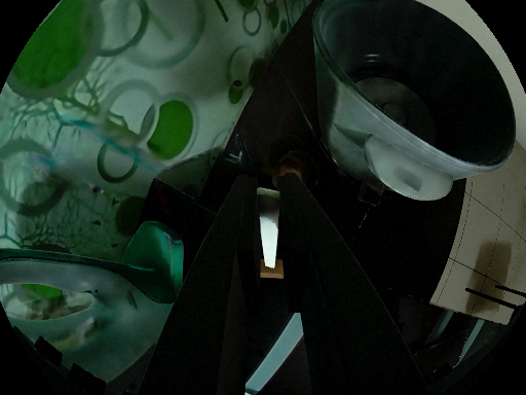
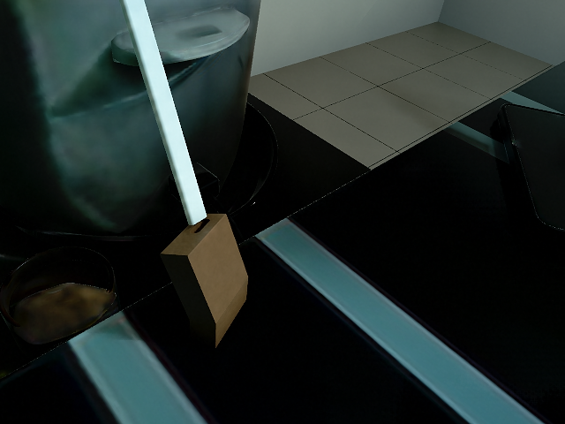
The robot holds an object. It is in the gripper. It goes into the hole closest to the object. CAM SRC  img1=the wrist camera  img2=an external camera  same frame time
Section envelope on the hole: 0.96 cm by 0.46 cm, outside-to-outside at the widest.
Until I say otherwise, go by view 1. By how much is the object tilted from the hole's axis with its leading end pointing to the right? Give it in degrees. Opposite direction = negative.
-7
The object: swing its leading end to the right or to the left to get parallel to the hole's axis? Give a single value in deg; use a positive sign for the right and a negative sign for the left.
7
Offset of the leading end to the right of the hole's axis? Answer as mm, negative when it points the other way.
-0.3
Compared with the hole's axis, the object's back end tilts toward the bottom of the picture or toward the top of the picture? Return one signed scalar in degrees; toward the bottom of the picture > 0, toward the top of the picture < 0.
0
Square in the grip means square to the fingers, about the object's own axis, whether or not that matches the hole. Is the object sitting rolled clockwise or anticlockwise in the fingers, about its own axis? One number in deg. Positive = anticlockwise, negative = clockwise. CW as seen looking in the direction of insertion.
-18
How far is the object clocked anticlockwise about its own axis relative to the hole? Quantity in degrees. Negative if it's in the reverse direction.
-11
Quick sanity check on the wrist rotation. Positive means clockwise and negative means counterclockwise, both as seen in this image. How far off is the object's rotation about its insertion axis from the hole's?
11°
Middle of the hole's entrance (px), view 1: [270, 265]
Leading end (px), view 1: [269, 265]
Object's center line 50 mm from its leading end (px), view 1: [269, 248]
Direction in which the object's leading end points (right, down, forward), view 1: [0.04, 0.52, 0.85]
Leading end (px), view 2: [197, 220]
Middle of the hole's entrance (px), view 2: [199, 225]
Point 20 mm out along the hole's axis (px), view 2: [181, 178]
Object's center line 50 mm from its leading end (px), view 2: [156, 81]
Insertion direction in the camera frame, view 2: [0.23, 0.85, 0.48]
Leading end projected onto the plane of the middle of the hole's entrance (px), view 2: [200, 226]
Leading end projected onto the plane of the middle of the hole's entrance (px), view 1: [270, 265]
